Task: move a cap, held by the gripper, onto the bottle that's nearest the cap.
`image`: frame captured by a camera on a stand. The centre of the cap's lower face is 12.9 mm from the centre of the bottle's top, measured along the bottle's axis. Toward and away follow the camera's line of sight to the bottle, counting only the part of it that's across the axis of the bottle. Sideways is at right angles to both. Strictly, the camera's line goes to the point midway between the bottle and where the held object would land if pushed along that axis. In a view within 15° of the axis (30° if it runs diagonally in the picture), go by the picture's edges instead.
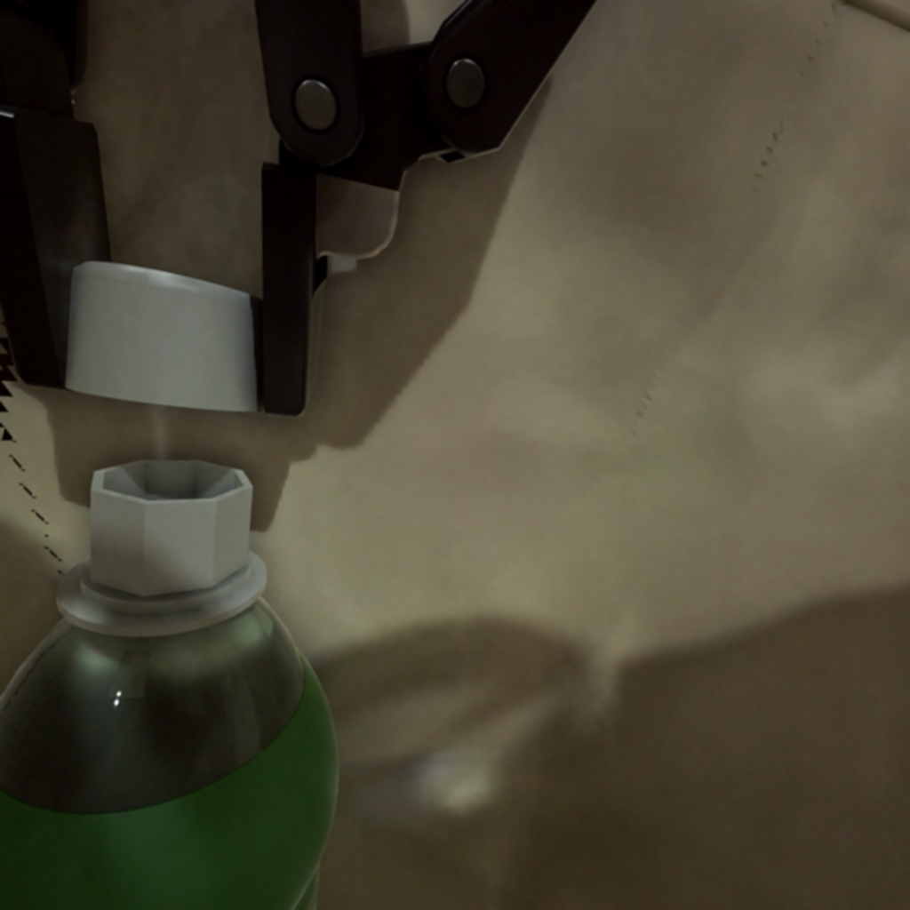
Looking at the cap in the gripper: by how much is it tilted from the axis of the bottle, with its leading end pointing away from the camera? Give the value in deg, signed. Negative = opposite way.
-5.9
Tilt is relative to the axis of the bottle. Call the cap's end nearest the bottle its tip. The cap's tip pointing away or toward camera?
toward
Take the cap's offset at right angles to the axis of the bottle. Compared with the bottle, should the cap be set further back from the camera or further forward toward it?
Further forward
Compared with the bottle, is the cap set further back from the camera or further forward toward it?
Further back
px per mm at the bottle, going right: 6.7
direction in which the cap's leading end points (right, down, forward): [-0.15, 0.98, 0.12]
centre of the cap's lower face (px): (175, 398)
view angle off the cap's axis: 85.6 degrees
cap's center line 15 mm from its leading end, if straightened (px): (179, 310)
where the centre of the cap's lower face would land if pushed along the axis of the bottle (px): (172, 468)
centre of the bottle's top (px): (176, 478)
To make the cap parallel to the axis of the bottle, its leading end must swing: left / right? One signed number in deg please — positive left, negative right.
-1.8
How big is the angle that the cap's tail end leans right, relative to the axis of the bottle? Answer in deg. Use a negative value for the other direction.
1.8
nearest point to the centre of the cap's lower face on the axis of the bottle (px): (180, 404)
